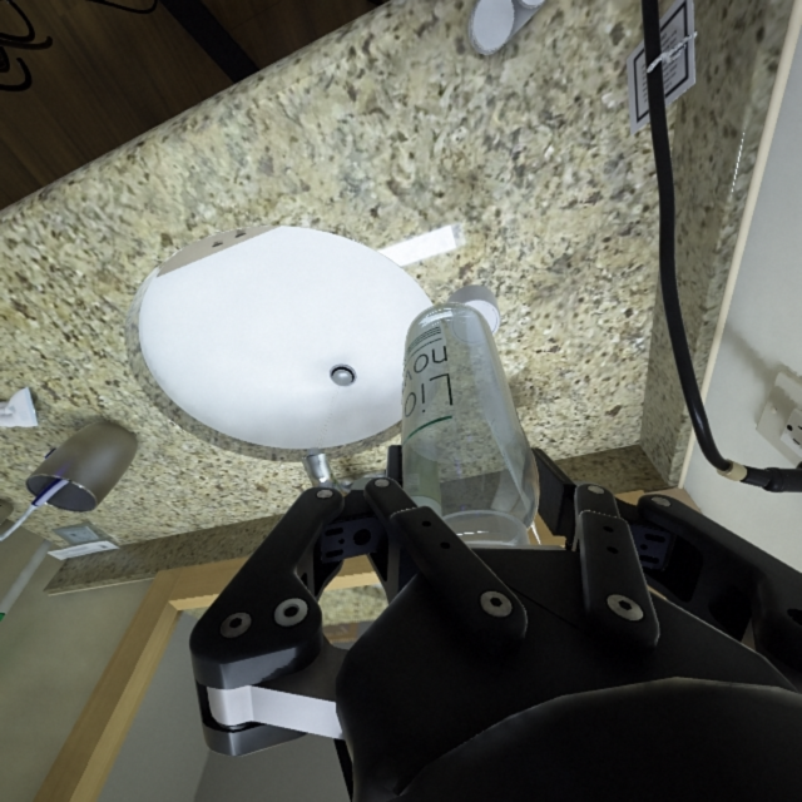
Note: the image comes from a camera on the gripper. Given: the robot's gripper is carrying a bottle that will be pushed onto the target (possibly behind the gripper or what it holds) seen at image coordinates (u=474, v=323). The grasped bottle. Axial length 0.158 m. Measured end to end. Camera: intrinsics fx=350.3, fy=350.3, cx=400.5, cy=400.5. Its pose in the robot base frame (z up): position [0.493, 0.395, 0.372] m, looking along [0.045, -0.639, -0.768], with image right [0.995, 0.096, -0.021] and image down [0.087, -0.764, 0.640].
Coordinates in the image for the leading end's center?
(447, 338)
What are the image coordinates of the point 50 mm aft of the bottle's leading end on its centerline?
(454, 390)
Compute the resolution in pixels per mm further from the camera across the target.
1.4
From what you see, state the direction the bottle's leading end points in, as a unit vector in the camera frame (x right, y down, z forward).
[0.02, -0.71, 0.71]
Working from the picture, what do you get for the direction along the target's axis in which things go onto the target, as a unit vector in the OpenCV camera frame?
[0.02, -0.64, 0.77]
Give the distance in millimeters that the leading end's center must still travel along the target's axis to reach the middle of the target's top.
5 mm
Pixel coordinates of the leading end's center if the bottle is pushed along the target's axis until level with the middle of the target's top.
(446, 334)
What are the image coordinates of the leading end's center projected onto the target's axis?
(475, 327)
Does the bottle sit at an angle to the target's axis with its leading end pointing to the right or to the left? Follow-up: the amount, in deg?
right, 1 degree
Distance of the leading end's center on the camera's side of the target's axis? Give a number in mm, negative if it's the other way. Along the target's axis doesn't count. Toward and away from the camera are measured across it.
-3
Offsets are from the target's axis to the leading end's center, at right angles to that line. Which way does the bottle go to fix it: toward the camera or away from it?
Toward the camera, 3 mm.
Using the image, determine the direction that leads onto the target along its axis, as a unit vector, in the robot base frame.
[0.00, 0.00, -1.00]
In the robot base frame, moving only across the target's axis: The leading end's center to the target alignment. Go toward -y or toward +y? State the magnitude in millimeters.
+y, 10 mm
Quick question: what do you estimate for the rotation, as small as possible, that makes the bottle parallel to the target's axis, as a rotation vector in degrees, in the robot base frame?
[-5, -1, 0]
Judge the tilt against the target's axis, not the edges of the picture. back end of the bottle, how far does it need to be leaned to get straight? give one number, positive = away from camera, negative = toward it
-5°
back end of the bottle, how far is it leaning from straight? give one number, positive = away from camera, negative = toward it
+5°
